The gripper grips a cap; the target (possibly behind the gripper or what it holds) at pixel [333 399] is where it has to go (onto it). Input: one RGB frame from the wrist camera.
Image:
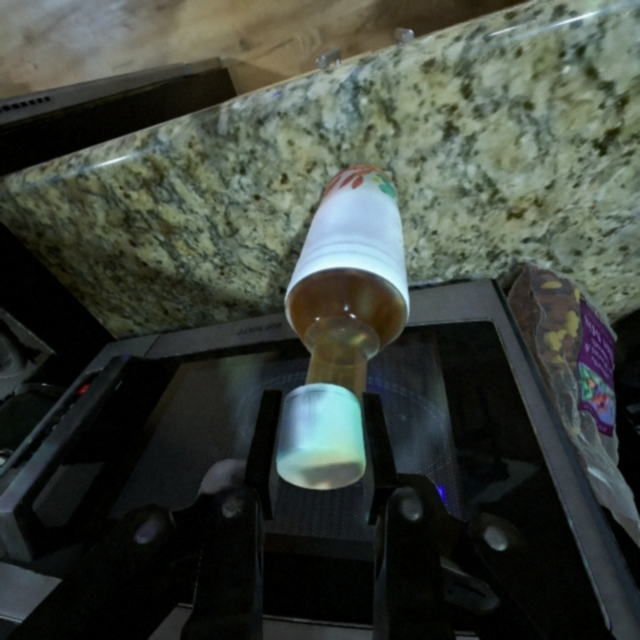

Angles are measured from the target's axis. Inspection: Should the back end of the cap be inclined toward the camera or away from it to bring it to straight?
The back end should be inclined 4° away from the camera.
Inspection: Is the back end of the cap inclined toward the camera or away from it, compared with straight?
The back end is inclined 4° toward the camera.
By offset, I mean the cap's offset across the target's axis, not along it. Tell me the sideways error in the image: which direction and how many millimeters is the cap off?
Left, 4.2 mm
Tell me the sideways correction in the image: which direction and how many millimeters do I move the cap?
Right, 4.2 mm
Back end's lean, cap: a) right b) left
a
